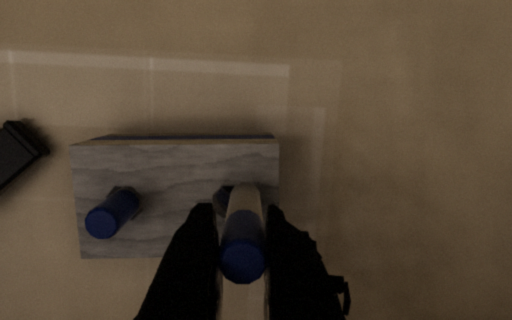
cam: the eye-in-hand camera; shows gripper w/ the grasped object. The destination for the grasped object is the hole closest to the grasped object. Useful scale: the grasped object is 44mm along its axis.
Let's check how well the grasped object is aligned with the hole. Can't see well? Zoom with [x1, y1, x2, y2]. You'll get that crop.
[170, 140, 290, 260]
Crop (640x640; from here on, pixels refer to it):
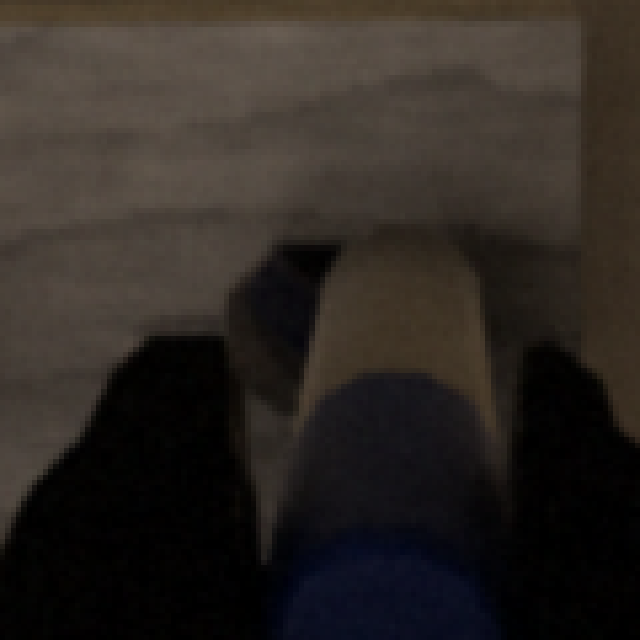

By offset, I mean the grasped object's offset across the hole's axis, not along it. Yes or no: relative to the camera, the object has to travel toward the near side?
No

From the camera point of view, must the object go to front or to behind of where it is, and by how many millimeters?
To behind, 2 mm

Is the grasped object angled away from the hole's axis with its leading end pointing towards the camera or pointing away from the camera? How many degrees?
1° away

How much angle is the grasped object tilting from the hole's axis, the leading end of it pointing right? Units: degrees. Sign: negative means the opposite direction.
1

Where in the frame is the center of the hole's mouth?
(321, 330)

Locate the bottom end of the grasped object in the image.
(400, 298)

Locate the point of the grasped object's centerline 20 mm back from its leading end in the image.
(396, 415)

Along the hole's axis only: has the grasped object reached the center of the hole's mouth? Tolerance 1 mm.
yes

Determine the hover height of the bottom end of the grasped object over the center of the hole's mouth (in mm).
0

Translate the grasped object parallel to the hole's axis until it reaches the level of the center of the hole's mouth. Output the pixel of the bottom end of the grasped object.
(400, 297)
